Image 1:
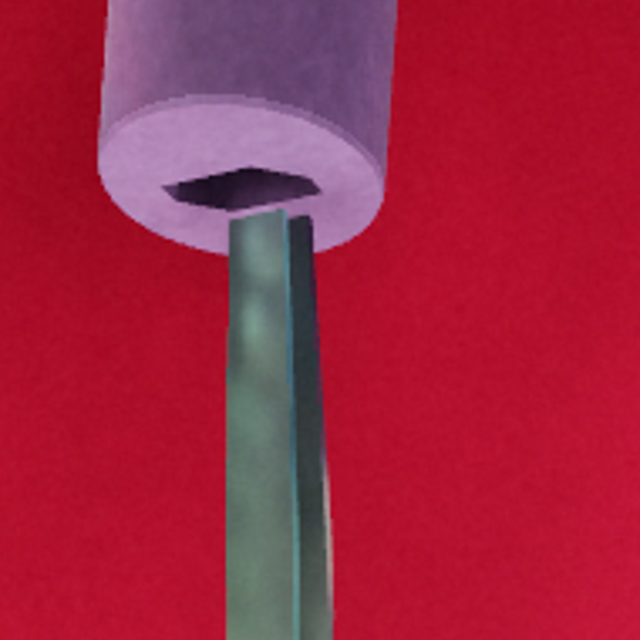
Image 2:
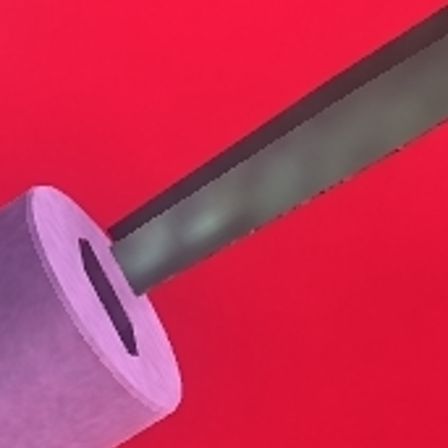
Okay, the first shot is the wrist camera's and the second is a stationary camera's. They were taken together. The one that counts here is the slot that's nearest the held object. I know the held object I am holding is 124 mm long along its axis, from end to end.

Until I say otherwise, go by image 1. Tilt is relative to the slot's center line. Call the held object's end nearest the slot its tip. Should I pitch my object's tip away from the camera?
Yes.

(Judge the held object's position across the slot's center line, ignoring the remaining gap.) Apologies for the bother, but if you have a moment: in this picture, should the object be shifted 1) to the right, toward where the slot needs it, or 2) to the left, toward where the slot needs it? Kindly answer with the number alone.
2

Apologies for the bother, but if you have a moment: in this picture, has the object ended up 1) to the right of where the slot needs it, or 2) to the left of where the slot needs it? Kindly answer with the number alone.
1

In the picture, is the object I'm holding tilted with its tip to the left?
Yes

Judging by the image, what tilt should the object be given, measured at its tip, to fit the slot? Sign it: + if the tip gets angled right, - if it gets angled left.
6°

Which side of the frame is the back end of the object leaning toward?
Right
